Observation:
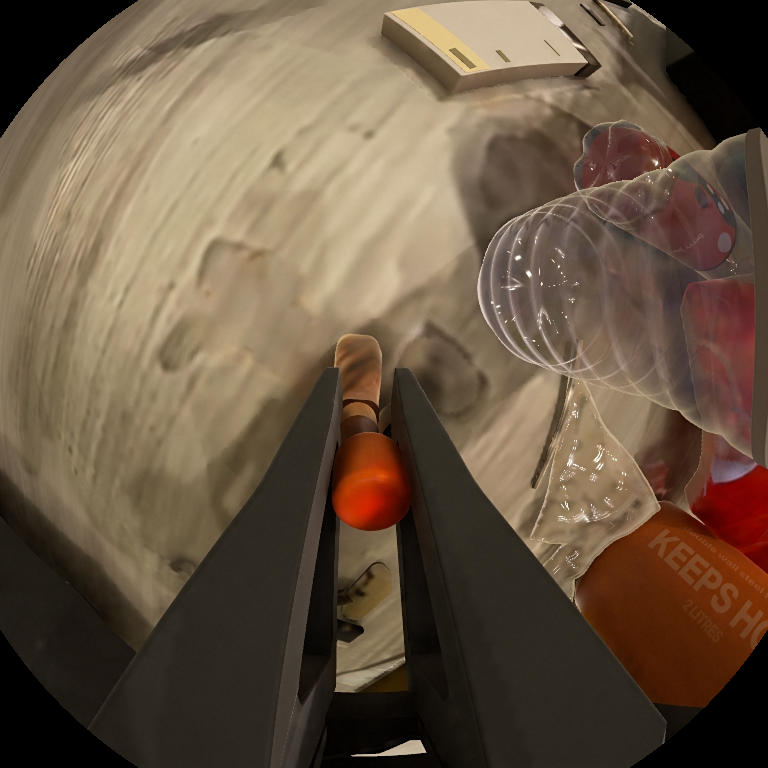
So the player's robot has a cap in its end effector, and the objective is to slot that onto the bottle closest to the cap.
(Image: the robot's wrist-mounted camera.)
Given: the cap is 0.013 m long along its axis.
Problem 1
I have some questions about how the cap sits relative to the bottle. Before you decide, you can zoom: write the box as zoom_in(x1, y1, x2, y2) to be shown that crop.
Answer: zoom_in(310, 380, 480, 550)
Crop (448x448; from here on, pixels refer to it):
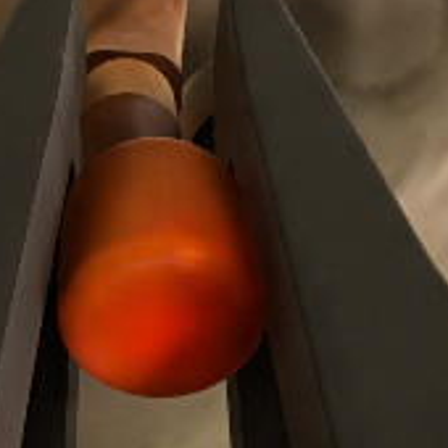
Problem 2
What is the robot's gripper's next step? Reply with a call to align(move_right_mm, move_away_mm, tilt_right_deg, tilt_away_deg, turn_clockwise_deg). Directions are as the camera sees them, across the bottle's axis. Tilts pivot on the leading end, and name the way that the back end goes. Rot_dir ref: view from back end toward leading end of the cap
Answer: align(-1.6, 0.1, 1, -2, 0)
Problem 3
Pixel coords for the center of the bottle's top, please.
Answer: [127, 144]
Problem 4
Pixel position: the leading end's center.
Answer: [154, 212]
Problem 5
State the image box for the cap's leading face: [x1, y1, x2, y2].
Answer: [64, 130, 244, 285]
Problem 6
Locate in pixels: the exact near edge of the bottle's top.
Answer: [122, 92]
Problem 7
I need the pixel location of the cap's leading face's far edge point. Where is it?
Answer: [161, 285]
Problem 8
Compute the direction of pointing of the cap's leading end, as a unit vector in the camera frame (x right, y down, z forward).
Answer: [-0.08, -0.28, 0.96]
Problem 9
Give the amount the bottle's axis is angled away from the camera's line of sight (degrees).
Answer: 23 deg
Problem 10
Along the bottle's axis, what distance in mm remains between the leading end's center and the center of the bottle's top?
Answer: 12 mm
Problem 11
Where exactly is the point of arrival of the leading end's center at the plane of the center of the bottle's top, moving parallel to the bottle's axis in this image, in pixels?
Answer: [146, 142]
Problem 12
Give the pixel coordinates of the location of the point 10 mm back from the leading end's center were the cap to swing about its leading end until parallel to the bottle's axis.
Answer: [164, 290]
